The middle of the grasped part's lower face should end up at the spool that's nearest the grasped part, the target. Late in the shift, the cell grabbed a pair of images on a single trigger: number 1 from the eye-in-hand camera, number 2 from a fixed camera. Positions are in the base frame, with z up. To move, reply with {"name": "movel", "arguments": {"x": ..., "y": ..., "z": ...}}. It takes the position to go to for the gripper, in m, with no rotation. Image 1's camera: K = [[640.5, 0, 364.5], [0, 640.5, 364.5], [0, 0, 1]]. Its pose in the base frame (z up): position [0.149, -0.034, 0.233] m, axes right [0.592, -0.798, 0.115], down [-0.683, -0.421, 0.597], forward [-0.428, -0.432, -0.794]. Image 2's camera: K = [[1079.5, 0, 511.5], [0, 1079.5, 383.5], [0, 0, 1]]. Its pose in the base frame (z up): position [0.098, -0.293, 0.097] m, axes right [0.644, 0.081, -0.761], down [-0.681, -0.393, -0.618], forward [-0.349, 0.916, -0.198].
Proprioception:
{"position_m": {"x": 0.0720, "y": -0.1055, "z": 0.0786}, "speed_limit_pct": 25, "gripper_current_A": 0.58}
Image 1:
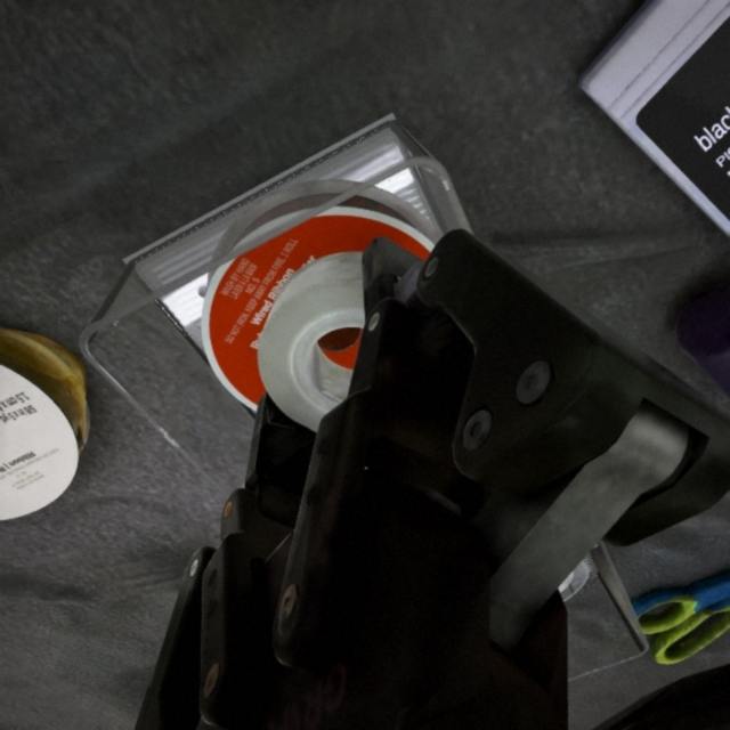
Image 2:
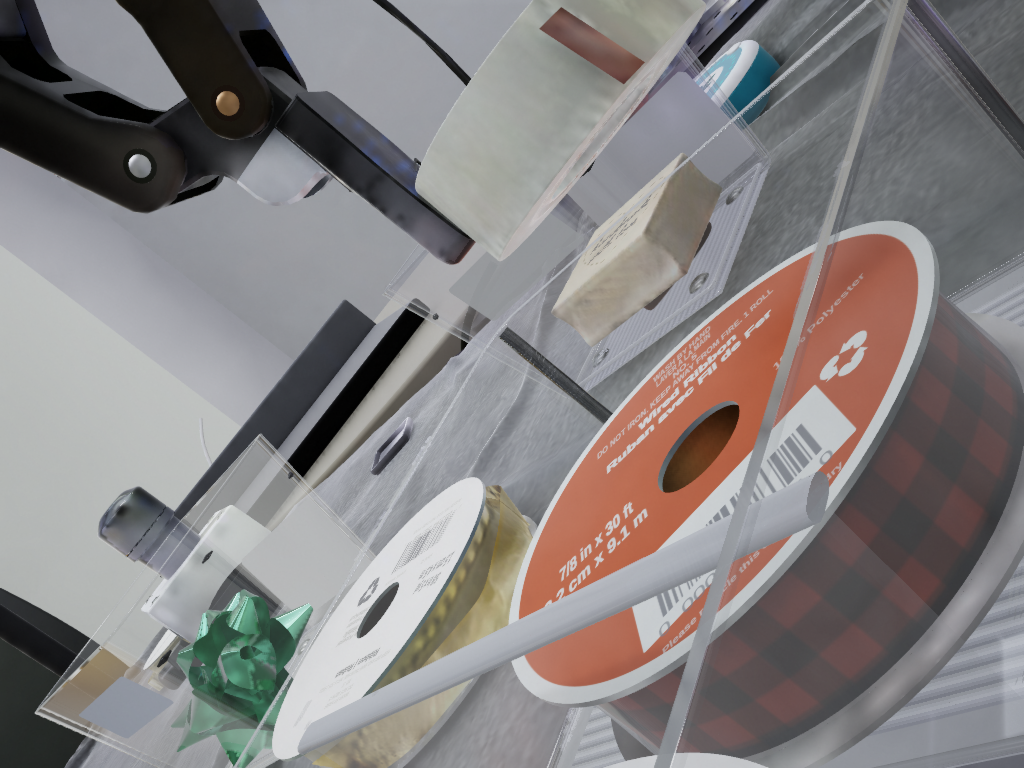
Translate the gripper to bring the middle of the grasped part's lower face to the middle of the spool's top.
{"name": "movel", "arguments": {"x": 0.0453, "y": -0.1179, "z": 0.0329}}
